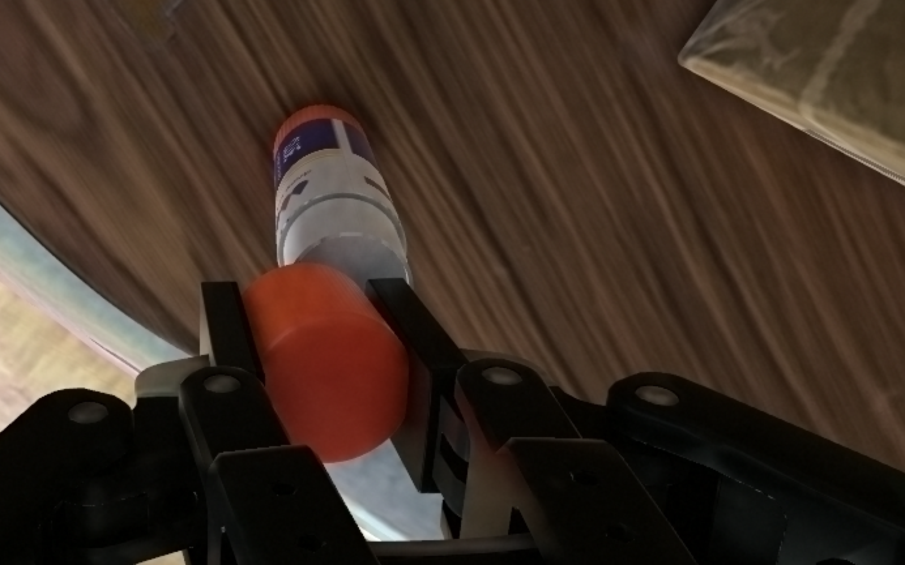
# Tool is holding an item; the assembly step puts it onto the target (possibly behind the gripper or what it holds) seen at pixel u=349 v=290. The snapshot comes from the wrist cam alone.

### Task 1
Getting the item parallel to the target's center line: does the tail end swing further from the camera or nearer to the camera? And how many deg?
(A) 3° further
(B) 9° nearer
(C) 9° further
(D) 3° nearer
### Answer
A
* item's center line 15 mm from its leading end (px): (318, 364)
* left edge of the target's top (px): (286, 298)
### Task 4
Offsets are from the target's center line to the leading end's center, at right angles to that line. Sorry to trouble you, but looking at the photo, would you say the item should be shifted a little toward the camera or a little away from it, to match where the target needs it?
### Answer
toward
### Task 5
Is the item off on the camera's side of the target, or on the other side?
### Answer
the other side
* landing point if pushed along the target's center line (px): (298, 313)
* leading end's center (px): (300, 331)
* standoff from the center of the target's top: 7.5 mm
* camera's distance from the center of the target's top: 17.6 cm
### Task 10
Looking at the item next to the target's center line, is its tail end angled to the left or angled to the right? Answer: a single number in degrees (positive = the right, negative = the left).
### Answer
10
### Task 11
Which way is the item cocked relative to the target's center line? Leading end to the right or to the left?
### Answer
left
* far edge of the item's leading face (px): (310, 395)
